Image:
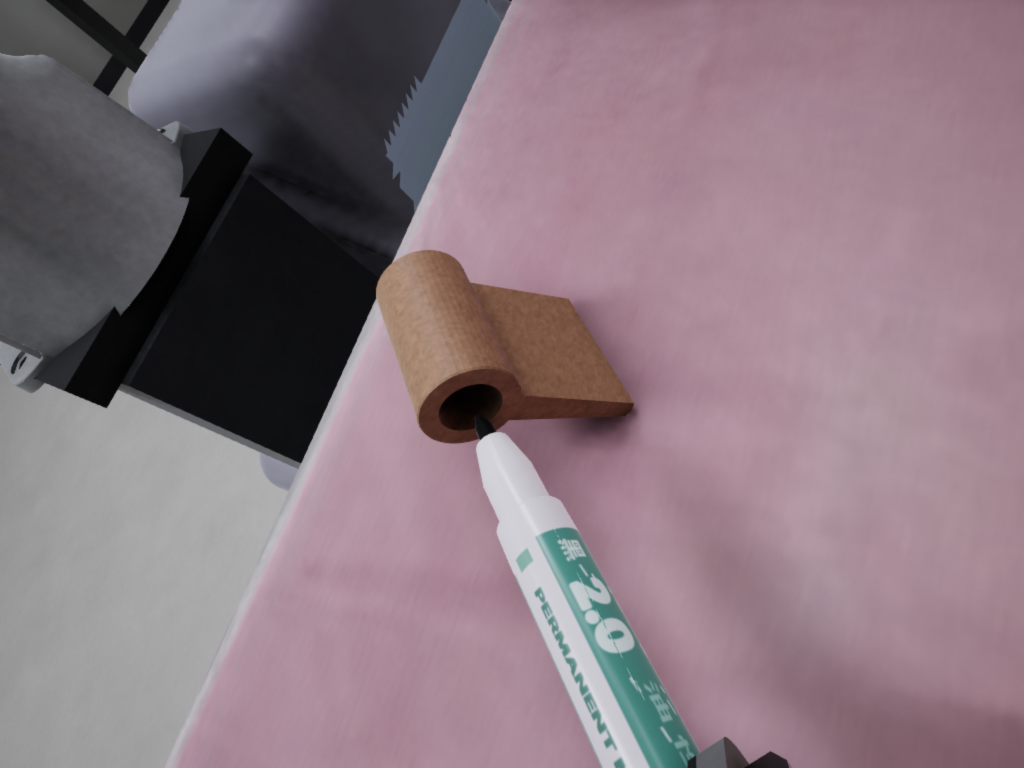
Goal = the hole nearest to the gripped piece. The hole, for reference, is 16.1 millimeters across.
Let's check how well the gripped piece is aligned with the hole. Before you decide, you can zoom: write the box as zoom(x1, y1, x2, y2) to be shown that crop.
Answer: zoom(370, 320, 610, 560)
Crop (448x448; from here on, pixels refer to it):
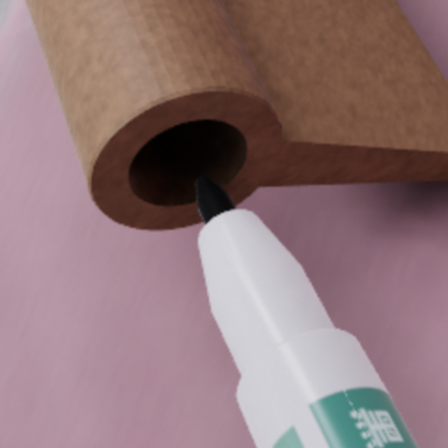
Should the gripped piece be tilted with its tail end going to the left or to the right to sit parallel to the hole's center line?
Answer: left
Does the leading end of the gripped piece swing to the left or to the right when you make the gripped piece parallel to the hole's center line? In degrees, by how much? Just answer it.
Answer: 3° right
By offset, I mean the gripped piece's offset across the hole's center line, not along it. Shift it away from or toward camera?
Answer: Toward
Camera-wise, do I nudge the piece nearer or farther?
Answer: nearer
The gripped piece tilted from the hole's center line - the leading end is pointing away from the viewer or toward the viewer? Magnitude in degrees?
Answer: 1° away
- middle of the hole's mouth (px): [188, 164]
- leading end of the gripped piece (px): [202, 180]
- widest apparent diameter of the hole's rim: 125 px
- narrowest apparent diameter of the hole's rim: 78 px
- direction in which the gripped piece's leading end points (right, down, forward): [-0.38, -0.67, 0.64]
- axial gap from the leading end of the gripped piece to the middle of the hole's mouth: 0.23 cm
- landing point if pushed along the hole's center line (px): [197, 167]
